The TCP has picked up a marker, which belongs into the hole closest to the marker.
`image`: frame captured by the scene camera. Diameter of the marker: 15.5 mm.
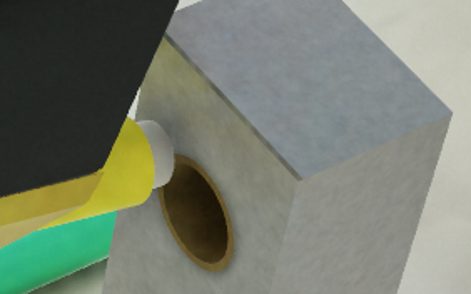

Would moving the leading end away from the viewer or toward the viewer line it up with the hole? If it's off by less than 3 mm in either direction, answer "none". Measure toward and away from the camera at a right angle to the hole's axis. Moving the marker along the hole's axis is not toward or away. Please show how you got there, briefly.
Leading end at (156, 152), hole at (195, 213)
Gap along the axis ≈ 2.1 mm
Pushed straight in, it lands at (166, 148)
Its miss has a component of 0.1 px away from the viewer
Scale that way ≈ 2.89 px/mm
Offset = 0.1 / 2.89 = 0.0 mm
=> none
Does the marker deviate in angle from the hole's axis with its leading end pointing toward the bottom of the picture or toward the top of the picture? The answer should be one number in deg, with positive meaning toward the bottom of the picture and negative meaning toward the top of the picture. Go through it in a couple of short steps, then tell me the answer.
Leading end at (156, 152)
10 mm back along its center line: (107, 164)
If it were straight, that would be at (108, 173)
The difference has a component of 8.2 px toward the top of the picture
At about 6.0 px/mm, that's 8.2 / 6.0 = 1.4 mm
Its back end leans asin(1.4 / 10) = 8° that way, so its leading end points toward the bottom of the picture
=> 8
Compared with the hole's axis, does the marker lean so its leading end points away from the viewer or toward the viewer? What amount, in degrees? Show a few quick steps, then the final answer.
Leading end at (156, 152)
10 mm back along its center line: (107, 164)
If it were straight, that would be at (108, 173)
The difference has a component of 1.9 px toward the viewer
At about 2.81 px/mm, that's 1.9 / 2.81 = 0.7 mm
Its back end leans asin(0.7 / 10) = 4° that way, so its leading end points away from the viewer
=> away, 4 degrees
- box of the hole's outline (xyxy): [163, 163, 227, 263]
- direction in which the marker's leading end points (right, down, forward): [0.84, -0.23, 0.49]
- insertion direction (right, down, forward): [0.83, -0.37, 0.43]
